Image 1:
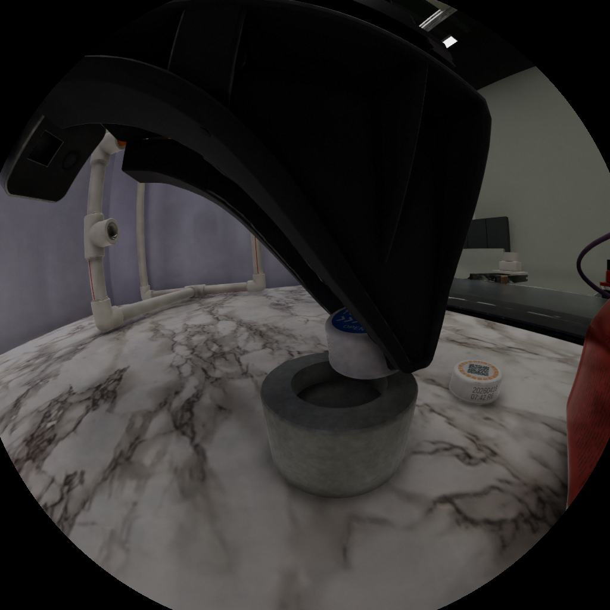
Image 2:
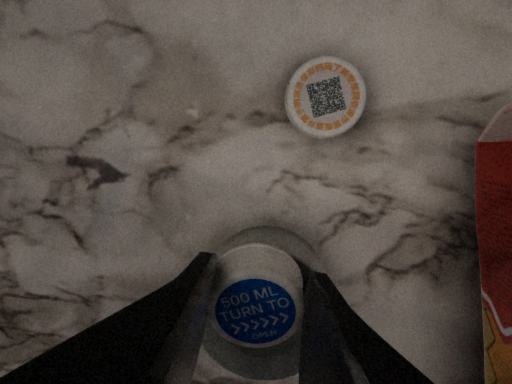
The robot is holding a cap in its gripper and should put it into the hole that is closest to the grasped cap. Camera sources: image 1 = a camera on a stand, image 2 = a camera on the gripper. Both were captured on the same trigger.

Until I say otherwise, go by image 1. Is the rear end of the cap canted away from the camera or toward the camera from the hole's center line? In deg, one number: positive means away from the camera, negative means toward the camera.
-10
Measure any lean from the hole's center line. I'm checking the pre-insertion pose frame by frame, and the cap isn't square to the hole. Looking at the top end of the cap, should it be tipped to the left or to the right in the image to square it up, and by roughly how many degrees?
To the right, about 7°
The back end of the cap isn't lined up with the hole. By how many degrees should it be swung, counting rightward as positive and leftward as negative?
+7°
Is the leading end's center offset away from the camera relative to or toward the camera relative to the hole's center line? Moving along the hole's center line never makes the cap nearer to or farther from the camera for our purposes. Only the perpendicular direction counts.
Away
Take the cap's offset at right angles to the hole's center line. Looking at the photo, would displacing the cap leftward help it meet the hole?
Yes
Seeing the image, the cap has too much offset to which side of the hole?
The right
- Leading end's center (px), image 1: [370, 352]
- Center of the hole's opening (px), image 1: [339, 379]
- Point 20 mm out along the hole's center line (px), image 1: [338, 322]
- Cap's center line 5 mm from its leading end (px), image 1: [369, 341]
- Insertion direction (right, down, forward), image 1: [0.06, 0.98, 0.18]
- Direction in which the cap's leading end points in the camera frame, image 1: [0.21, 0.93, 0.32]
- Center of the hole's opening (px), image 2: [261, 317]
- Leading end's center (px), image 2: [256, 282]
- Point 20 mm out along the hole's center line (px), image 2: [256, 351]
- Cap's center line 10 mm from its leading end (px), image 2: [255, 301]
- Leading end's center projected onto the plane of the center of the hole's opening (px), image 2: [257, 276]
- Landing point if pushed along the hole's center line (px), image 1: [370, 365]
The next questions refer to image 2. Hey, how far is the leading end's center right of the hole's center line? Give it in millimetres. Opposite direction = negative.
-3.7
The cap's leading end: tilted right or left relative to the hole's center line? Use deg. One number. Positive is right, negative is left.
-5
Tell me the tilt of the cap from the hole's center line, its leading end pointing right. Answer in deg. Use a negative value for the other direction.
-5
